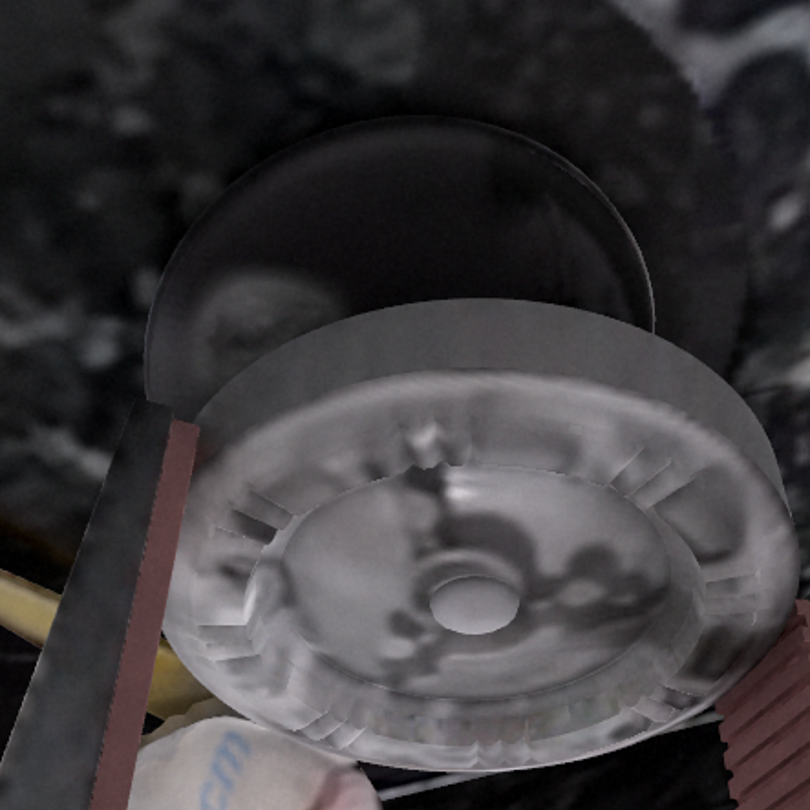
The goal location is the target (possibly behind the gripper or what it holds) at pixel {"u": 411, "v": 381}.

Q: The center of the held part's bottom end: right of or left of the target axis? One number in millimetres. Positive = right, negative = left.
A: 1.1
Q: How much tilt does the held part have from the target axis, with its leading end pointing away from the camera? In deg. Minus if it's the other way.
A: -7
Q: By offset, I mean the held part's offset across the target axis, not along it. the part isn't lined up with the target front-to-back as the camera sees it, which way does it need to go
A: forward, toward the camera
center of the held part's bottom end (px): (472, 536)
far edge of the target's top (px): (473, 562)
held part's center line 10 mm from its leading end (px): (474, 598)
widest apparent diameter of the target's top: 514 px
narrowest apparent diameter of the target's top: 433 px
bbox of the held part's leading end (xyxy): [165, 295, 779, 704]
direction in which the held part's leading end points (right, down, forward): [-0.01, -0.72, 0.69]
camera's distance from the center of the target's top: 16.3 cm
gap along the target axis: 19.7 mm
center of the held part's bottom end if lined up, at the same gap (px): (439, 465)
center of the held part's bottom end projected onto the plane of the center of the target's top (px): (443, 450)
